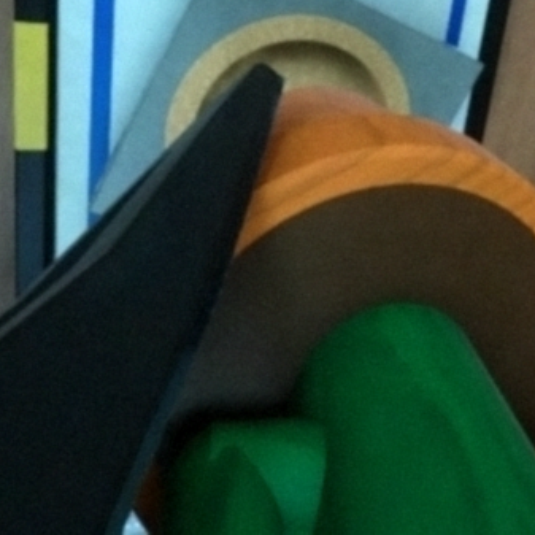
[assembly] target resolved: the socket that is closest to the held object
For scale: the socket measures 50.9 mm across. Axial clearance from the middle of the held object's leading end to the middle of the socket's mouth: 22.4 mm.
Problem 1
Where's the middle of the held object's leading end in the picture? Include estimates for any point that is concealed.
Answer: (313, 182)
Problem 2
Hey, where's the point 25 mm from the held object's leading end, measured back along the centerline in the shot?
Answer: (334, 244)
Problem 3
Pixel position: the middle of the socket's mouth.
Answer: (295, 133)
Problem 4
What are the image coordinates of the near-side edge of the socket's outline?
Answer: (265, 45)
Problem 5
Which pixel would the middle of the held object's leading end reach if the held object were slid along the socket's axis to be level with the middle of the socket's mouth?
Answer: (297, 137)
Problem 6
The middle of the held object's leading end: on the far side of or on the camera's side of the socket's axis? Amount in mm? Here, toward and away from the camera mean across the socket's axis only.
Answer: 1 mm to the far side
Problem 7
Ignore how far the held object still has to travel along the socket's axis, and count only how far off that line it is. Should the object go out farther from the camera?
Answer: No
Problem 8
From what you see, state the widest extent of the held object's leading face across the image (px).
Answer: 207
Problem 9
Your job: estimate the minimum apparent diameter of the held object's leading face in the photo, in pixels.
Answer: 185
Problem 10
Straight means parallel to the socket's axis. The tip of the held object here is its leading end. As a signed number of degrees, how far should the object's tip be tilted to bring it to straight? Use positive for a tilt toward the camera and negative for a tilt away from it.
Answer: +7°
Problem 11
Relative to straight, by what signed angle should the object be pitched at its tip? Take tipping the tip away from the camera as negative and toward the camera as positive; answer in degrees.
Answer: +7°
